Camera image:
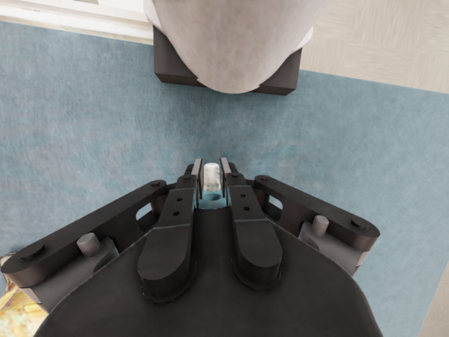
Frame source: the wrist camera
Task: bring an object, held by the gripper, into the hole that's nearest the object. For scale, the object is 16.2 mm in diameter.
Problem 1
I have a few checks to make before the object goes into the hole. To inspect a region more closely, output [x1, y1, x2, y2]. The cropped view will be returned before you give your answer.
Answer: [160, 140, 260, 240]
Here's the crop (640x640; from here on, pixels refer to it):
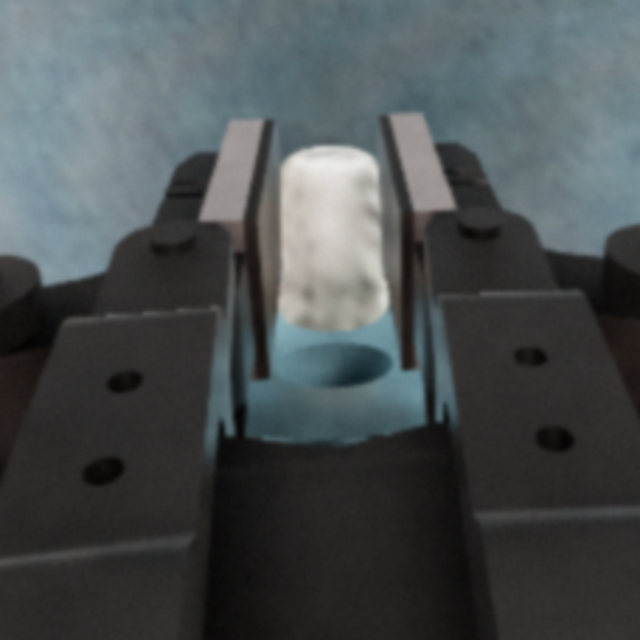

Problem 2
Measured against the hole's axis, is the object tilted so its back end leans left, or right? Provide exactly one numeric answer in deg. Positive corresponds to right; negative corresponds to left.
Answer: 0

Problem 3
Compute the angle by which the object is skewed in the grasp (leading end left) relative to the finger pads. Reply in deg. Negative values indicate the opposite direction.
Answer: 1

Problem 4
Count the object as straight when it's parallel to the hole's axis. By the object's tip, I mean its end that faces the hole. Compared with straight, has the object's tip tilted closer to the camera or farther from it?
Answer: Farther from the camera.

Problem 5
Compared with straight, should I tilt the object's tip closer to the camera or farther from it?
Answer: Closer to the camera.

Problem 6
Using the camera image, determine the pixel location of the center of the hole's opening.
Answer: (334, 363)

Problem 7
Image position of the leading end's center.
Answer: (333, 305)

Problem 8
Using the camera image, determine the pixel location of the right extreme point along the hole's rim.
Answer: (393, 361)

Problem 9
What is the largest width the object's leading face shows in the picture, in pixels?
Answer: 110 px

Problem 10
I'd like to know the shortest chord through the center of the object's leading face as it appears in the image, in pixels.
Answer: 51 px

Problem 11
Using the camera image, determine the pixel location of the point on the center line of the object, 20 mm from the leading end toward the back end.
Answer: (330, 179)

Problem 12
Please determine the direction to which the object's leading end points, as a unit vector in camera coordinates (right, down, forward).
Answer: [-0.01, 0.94, 0.33]

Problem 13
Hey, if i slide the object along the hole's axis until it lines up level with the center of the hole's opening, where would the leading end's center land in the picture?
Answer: (334, 363)

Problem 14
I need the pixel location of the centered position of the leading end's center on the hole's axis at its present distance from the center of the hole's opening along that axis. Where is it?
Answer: (333, 306)
